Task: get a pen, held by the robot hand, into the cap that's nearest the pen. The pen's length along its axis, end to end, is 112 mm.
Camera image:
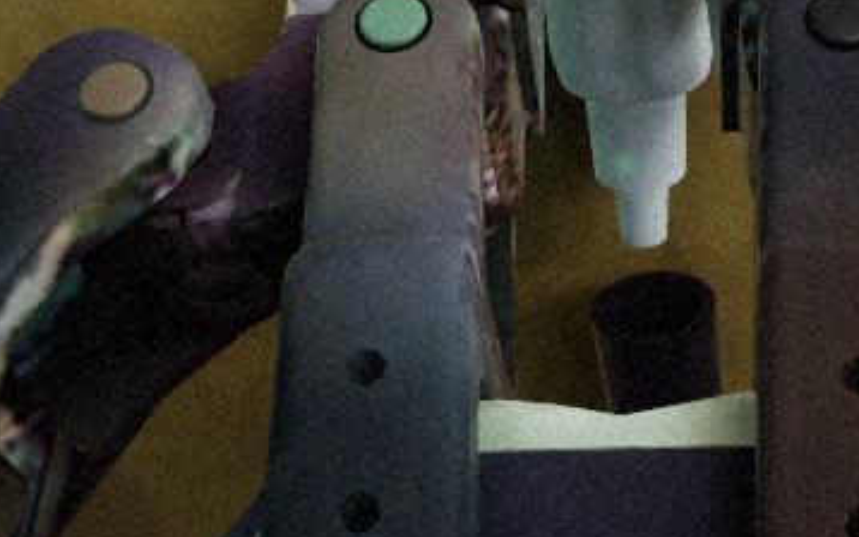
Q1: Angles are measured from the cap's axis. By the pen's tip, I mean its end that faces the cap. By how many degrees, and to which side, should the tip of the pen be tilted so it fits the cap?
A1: 4° to the right
